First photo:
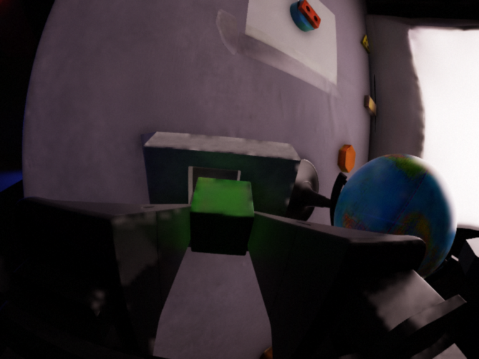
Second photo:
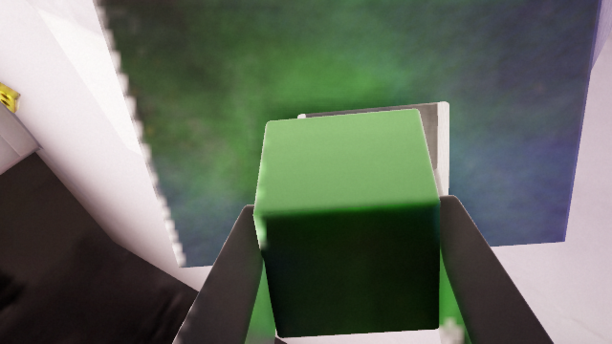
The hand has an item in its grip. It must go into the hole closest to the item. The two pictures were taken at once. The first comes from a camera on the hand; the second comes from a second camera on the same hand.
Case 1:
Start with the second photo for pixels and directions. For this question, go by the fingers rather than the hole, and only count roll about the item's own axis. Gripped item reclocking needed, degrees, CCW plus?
-2°

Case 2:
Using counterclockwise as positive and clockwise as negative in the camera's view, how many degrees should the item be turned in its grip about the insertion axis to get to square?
-2°

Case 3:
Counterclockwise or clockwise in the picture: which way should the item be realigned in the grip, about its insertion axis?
clockwise

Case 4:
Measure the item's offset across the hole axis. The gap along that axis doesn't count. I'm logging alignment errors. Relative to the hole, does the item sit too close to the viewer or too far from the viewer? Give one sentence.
It sits too close to the viewer.

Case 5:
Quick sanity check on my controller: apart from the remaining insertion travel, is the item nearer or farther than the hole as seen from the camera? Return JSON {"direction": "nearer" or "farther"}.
{"direction": "nearer"}

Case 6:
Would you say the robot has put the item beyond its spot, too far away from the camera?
No

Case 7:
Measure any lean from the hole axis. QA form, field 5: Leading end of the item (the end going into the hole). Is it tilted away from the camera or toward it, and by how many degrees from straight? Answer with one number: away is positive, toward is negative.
2°

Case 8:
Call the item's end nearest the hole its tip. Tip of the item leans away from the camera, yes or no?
Yes

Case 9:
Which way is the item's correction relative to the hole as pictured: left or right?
Right

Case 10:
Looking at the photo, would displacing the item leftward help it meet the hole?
No
